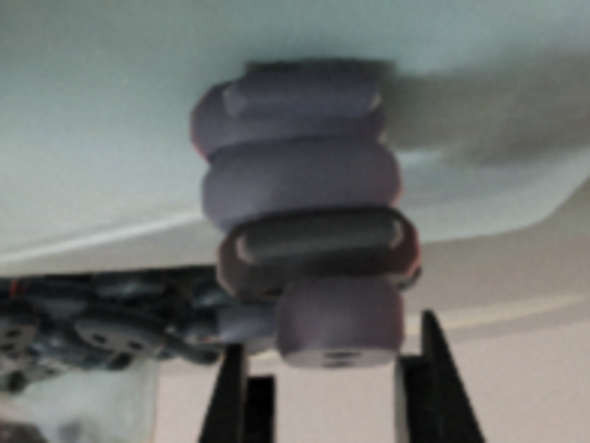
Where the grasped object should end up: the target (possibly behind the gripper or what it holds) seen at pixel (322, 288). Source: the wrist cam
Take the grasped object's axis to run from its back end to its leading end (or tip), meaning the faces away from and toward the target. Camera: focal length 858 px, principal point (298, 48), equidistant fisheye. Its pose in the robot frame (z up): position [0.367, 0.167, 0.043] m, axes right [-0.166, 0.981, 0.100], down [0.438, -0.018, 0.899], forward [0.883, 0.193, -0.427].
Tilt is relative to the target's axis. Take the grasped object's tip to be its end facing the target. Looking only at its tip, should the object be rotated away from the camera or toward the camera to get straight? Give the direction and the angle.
Toward the camera, 2°

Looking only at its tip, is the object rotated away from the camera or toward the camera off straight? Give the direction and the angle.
Away from the camera, 2°

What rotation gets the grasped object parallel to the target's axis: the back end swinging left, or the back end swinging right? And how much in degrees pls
5° right

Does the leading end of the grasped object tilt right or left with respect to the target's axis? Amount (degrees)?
5° right

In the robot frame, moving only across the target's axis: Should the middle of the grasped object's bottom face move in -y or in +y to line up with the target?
-y

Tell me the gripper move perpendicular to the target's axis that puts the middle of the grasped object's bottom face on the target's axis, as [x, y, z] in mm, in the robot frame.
[0.4, -1.6, 0.0]

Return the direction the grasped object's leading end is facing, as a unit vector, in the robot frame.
[0.02, 0.09, -1.00]

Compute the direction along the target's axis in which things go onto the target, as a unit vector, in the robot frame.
[0.00, 0.00, -1.00]

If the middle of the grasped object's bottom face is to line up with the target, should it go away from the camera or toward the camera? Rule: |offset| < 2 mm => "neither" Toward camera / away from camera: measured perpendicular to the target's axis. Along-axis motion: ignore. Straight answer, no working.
neither
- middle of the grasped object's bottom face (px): (338, 294)
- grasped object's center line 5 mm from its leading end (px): (339, 340)
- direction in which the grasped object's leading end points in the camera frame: [-0.01, -0.89, 0.46]

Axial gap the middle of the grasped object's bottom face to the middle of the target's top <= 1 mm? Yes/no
yes
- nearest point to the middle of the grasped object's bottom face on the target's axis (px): (323, 296)
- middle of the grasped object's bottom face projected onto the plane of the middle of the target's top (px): (337, 286)
